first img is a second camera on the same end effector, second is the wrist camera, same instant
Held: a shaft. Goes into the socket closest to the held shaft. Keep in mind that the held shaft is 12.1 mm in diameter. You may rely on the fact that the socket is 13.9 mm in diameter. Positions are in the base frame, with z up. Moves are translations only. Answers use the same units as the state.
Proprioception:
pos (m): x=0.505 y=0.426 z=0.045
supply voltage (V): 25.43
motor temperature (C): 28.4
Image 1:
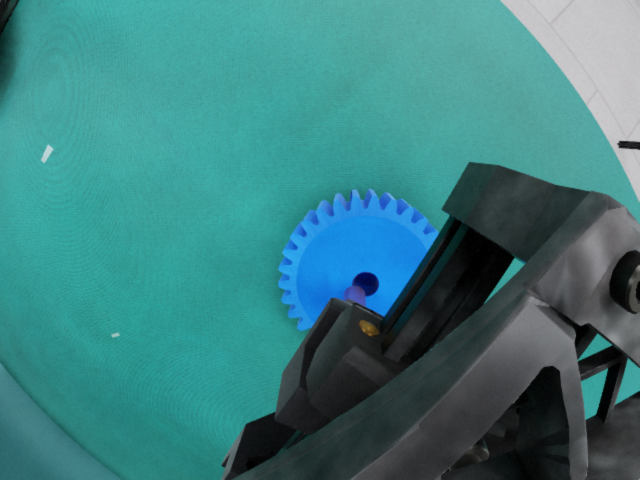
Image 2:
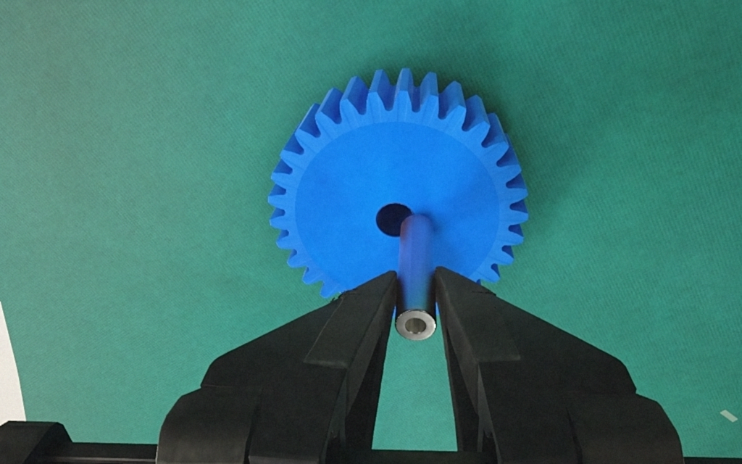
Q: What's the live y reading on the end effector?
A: 0.426 m
